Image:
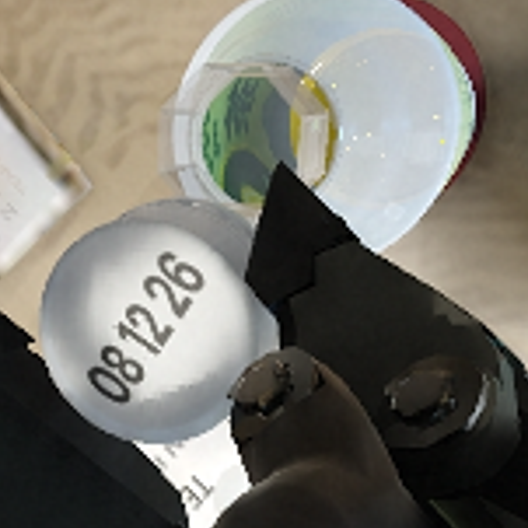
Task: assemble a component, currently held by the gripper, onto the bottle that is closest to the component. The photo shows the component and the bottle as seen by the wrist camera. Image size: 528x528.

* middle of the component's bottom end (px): (186, 302)
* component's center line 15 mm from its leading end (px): (154, 326)
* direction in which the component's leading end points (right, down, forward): [0.33, -0.27, 0.90]
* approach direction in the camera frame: [0.39, -0.28, 0.88]
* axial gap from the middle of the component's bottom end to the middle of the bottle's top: 15.6 mm
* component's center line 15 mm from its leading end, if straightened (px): (148, 327)
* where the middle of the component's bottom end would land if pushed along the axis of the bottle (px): (218, 282)

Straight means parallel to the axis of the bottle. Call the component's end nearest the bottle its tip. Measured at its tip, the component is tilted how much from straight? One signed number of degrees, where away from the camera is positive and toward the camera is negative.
+3.4°

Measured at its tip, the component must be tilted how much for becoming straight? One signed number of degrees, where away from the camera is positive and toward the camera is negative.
-3.4°

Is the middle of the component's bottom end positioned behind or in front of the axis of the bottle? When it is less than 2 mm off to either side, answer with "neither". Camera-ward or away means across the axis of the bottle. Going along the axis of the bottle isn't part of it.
behind

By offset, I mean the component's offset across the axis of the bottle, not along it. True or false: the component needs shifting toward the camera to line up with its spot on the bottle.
True
